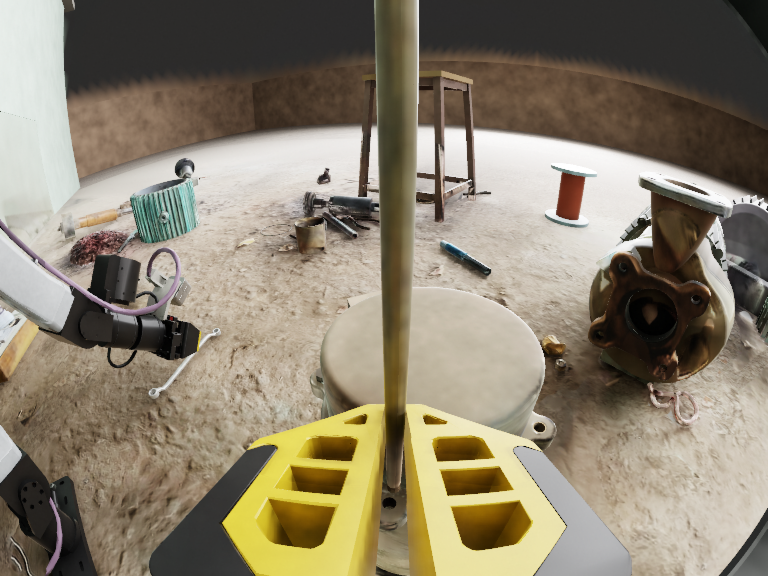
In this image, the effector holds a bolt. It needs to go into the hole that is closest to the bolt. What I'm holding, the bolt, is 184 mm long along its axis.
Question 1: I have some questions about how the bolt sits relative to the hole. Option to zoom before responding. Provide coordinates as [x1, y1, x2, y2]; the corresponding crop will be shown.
[340, 410, 440, 510]
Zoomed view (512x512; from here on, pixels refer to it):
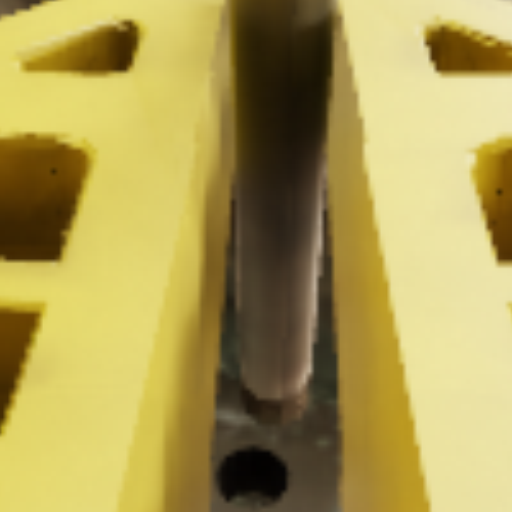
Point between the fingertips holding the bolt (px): [281, 43]
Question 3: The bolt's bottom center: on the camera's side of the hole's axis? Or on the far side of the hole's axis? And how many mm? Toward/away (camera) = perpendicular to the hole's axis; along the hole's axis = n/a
3.6 mm to the far side
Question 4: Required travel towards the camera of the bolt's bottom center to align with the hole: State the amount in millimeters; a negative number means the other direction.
3.6
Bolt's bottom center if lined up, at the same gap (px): [251, 437]
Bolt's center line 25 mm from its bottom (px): [277, 287]
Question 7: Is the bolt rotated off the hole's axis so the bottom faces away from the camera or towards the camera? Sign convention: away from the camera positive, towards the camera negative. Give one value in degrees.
8
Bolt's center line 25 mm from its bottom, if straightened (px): [275, 241]
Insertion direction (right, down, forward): [0.02, 0.87, 0.50]
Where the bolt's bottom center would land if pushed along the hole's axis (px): [274, 440]
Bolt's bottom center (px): [274, 398]
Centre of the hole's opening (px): [252, 478]
